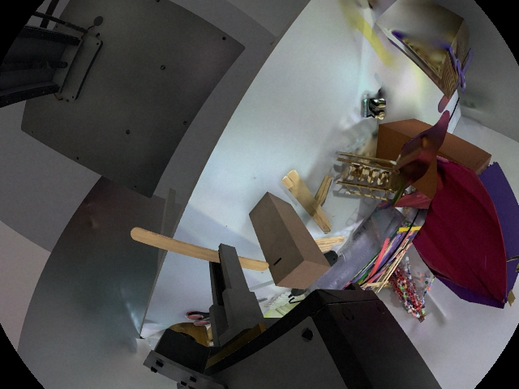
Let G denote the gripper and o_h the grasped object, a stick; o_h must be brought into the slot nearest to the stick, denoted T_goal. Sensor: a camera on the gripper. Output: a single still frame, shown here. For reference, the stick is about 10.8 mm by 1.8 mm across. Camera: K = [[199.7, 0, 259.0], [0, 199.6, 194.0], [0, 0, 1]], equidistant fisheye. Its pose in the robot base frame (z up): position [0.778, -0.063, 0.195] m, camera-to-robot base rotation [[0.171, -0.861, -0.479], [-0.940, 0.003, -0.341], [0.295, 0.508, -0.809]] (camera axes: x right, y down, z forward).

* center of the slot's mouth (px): (277, 261)
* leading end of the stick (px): (267, 267)
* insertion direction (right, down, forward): [0.76, 0.39, 0.52]
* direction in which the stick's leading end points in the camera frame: [0.79, 0.35, 0.50]
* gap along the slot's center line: 3 mm
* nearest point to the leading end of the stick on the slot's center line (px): (275, 261)
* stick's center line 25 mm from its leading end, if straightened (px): (246, 262)
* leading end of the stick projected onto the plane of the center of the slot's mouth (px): (269, 267)
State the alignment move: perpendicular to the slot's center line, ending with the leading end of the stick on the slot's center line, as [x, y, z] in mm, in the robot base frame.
[9.6, -4.9, 1.4]
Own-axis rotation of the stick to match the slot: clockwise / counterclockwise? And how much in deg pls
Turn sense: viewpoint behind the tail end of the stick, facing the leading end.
Unclear from this view: somewhere between 23 degrees clockwise and 7 degrees counterclockwise. I'd look again from closer, or from another side.
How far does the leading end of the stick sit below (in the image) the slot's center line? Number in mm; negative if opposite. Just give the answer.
7
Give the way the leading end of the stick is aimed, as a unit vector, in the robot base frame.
[-0.40, -0.92, 0.01]
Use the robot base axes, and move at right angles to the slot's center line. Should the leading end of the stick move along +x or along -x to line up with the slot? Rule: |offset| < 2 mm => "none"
+x
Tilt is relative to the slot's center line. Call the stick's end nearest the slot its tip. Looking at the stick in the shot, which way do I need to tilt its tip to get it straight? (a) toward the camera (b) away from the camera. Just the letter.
b
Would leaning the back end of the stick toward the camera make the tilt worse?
No
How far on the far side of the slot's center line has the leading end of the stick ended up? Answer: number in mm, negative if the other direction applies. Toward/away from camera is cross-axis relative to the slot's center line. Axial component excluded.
8
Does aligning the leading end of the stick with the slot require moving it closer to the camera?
yes
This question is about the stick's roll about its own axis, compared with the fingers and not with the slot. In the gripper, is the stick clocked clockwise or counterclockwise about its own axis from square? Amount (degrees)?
Hard to tell from this view: probably between 12 degrees clockwise and 18 degrees counterclockwise. A closer look or another angle would help.
